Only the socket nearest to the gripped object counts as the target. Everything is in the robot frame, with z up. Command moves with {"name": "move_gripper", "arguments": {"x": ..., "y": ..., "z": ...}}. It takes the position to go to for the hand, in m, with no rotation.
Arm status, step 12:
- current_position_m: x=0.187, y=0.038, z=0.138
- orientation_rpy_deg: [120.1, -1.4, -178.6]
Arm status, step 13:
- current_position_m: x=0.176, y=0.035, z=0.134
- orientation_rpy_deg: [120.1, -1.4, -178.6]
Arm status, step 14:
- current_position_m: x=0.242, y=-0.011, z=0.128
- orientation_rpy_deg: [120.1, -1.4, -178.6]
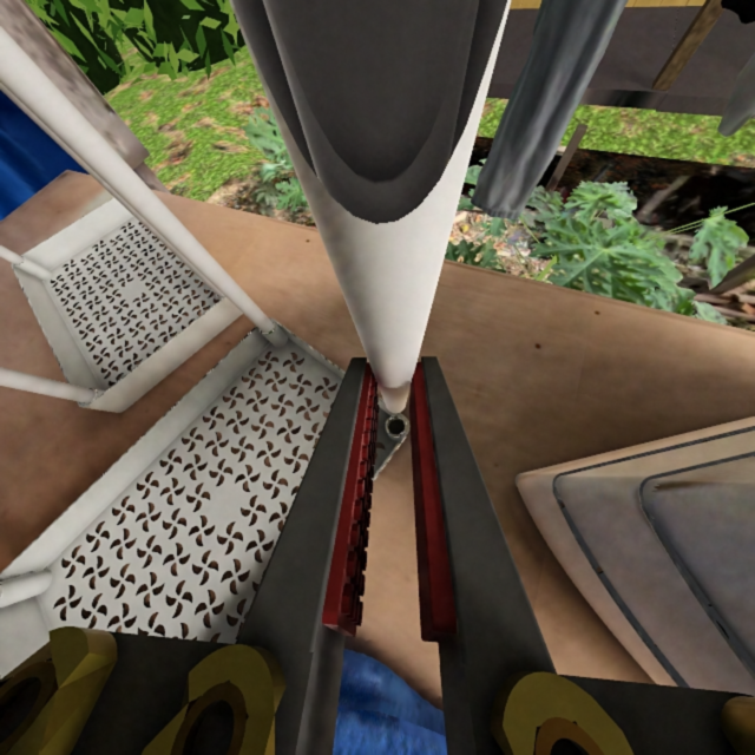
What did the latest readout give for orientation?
[120.1, -1.4, -178.6]
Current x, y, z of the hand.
x=0.242, y=-0.011, z=0.128
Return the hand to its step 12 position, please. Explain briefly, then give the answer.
Now at x=0.242, y=-0.011, z=0.128
Move by x=-0.055, y=0.049, z=0.010
x: 0.242 - 0.055 = 0.187
y: -0.011 + 0.049 = 0.038
z: 0.128 + 0.010 = 0.138
Final answer: {"name": "move_gripper", "arguments": {"x": 0.187, "y": 0.038, "z": 0.138}}
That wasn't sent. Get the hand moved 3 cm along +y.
{"name": "move_gripper", "arguments": {"x": 0.242, "y": 0.019, "z": 0.128}}
